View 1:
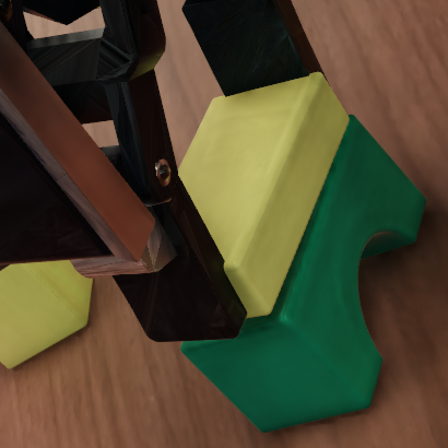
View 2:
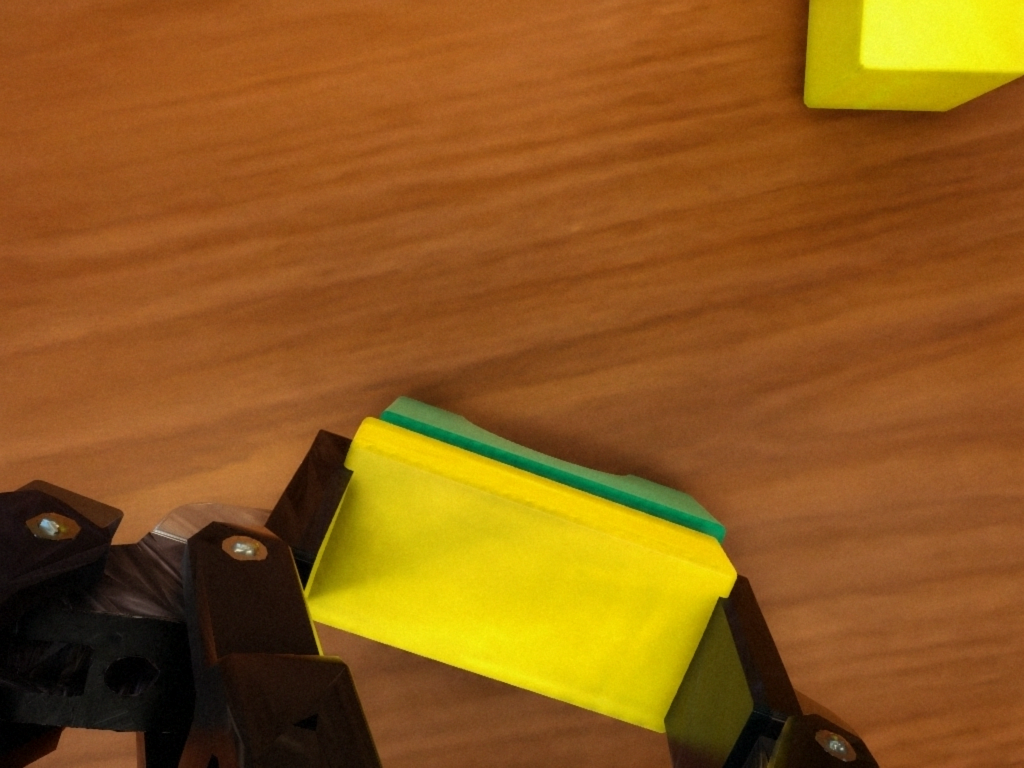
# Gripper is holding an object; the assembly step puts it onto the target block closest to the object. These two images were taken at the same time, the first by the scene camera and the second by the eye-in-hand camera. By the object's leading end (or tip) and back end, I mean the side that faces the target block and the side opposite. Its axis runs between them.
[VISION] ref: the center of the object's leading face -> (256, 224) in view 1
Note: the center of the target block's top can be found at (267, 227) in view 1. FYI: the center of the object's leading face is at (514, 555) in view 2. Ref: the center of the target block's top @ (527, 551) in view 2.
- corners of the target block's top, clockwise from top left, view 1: (250, 149), (354, 109), (286, 319), (175, 351)
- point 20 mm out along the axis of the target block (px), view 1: (209, 166)
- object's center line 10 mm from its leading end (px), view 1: (233, 190)
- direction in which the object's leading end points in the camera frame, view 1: [0.54, 0.71, 0.45]
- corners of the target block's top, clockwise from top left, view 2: (381, 407), (730, 527), (670, 691), (324, 575)
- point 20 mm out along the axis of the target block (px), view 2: (532, 585)
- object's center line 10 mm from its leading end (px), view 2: (515, 581)
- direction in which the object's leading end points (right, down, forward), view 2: [-0.03, -0.22, 0.98]
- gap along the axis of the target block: 3.5 mm
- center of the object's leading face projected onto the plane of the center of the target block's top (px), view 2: (513, 550)
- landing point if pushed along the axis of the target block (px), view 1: (266, 234)
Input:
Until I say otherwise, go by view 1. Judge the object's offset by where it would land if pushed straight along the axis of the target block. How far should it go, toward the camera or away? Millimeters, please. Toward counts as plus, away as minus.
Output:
-2.1 mm
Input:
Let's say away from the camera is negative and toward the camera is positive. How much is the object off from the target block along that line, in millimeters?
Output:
+2.1 mm
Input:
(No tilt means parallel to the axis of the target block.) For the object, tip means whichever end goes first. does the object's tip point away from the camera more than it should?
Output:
yes
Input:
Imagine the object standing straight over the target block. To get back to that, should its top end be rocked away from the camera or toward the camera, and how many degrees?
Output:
Away from the camera, 2.7 degrees.
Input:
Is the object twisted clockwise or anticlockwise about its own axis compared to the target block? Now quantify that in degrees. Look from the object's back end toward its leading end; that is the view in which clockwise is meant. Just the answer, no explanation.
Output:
1.0 degrees clockwise
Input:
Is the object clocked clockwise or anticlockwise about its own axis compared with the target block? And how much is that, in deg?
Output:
1.0 degrees clockwise
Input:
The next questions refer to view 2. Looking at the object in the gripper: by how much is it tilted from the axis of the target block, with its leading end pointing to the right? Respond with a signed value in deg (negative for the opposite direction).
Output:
-0.5
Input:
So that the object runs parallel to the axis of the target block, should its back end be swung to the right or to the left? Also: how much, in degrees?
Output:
0.5 degrees left
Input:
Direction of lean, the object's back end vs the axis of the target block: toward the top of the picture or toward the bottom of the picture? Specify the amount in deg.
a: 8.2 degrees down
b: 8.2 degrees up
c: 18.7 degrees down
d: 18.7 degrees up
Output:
a
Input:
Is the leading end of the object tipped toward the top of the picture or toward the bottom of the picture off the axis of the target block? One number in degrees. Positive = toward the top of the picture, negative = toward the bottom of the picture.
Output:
+8.2
